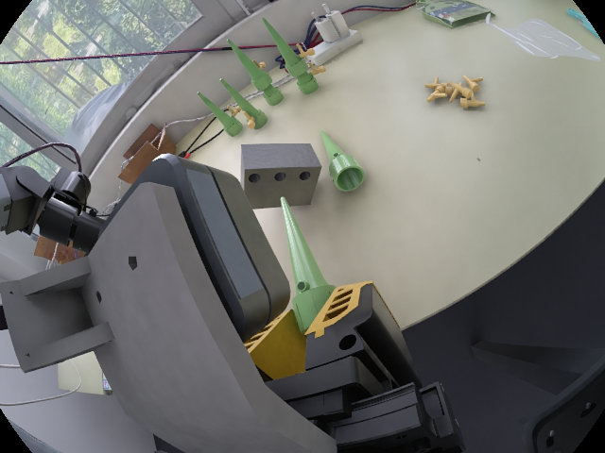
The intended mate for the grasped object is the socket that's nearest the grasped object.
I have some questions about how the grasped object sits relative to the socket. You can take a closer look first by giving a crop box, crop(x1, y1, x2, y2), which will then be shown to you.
crop(220, 160, 320, 260)
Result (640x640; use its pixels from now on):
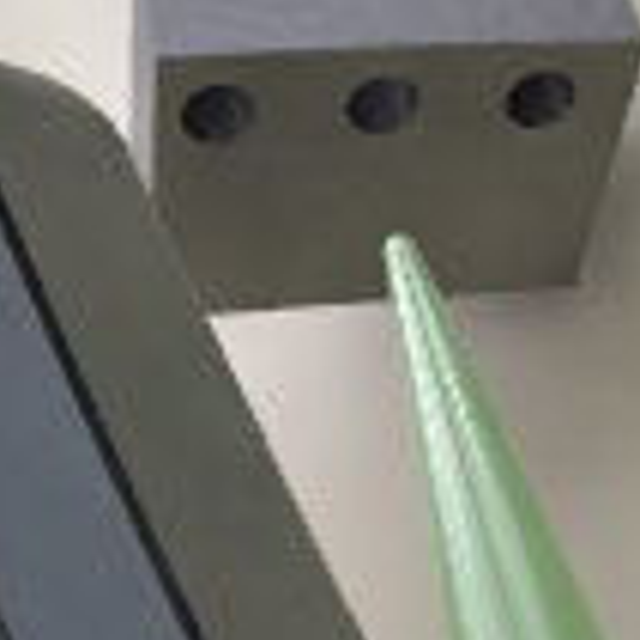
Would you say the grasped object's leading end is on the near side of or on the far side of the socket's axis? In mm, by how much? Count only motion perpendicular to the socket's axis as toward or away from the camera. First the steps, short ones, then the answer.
Leading end at (396, 239), socket at (382, 105)
Gap along the axis ≈ 25.7 mm
Pushed straight in, it lands at (358, 104)
Its miss has a component of 8.4 px to the near side
Scale that way ≈ 5.39 px/mm
Offset = 8.4 / 5.39 = 1.6 mm
So: 1.6 mm to the near side
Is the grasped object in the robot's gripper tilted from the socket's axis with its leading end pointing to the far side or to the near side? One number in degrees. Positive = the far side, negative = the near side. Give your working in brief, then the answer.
Leading end at (396, 239)
50 mm back along its center line: (504, 580)
If it were straight, that would be at (493, 581)
The difference has a component of 2.4 px to the far side
At about 4.61 px/mm, that's 2.4 / 4.61 = 0.5 mm
Its rear end leans asin(0.5 / 50) = 1° that way, so its leading end points to the near side
So: -1
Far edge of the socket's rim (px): (390, 132)
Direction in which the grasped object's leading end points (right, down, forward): [-0.28, -0.79, 0.55]
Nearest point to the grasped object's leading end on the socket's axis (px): (422, 241)
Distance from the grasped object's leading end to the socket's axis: 3.5 mm
